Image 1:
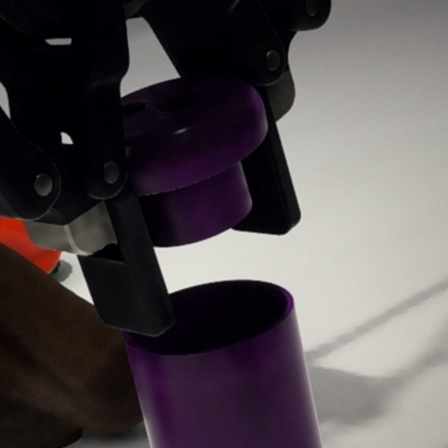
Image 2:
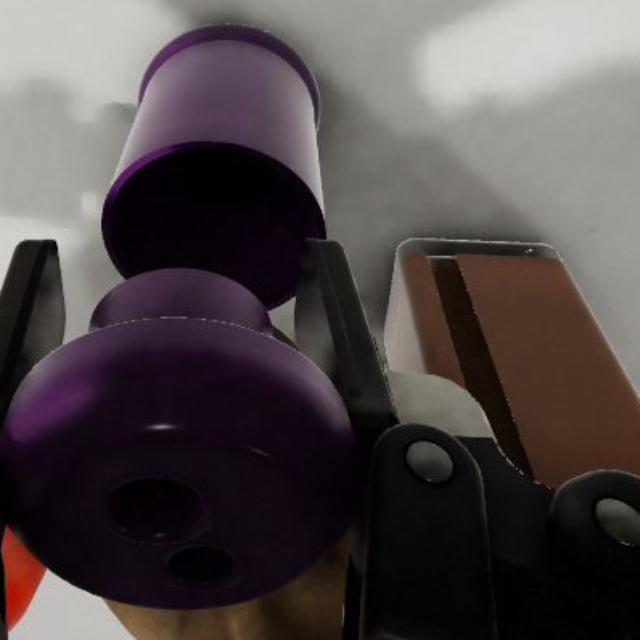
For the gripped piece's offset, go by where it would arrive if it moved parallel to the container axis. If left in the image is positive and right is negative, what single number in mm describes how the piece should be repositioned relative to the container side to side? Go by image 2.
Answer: -2.8 mm
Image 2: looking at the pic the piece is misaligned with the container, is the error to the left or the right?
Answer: to the left
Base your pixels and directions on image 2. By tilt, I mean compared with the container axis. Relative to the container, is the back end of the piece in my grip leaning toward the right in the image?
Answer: Yes
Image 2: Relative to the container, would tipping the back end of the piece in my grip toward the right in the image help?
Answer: No
